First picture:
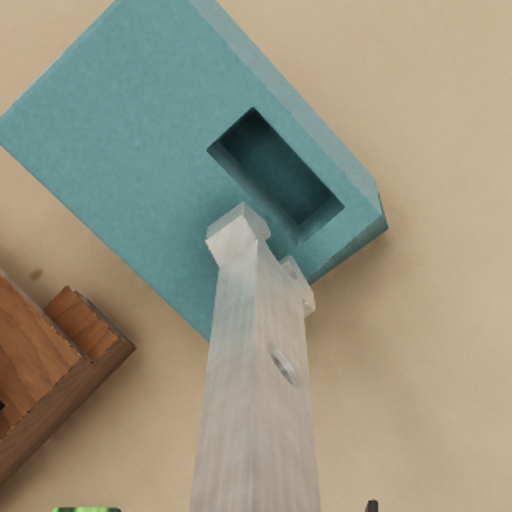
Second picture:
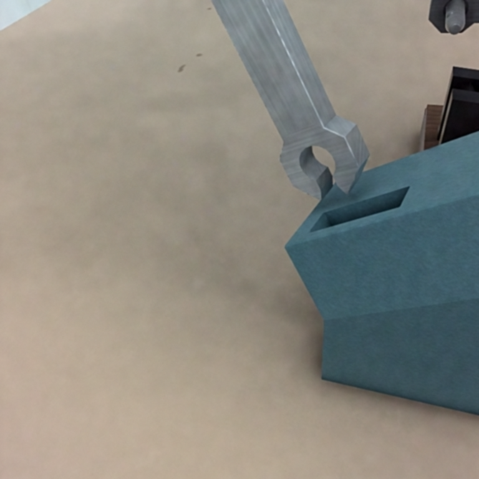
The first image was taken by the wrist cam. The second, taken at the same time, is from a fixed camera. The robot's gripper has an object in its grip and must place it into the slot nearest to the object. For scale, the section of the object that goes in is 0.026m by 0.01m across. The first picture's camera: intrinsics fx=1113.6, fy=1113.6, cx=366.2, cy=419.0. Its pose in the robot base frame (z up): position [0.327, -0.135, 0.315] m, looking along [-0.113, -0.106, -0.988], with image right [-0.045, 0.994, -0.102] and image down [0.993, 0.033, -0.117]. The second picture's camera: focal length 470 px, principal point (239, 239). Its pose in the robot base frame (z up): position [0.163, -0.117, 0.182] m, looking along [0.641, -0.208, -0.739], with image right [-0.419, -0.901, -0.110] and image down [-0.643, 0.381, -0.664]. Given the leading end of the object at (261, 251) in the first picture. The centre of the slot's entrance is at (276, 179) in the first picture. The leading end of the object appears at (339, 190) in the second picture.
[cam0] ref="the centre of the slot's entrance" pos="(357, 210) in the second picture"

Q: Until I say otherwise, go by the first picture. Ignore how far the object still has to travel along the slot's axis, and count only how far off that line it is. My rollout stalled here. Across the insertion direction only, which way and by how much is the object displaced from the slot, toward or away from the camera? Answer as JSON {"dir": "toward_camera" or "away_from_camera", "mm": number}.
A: {"dir": "away_from_camera", "mm": 15.9}
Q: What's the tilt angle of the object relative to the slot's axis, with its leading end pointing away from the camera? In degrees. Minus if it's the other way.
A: 4
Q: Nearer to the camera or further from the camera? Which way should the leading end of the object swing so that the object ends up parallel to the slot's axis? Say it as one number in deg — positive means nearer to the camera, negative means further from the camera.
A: 4
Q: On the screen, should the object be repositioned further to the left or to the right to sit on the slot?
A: It should be repositioned further to the right.
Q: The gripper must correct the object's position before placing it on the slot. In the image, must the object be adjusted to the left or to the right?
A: To the right
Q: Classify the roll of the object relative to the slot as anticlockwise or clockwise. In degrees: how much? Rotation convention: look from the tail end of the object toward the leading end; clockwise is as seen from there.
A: clockwise, 6°
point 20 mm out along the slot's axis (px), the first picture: (275, 207)
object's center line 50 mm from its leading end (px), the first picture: (260, 329)
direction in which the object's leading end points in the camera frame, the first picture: [-0.08, -0.43, 0.90]
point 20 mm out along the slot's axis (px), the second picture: (329, 152)
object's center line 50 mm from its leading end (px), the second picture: (271, 50)
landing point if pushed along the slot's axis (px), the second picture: (344, 200)
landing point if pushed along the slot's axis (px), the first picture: (261, 245)
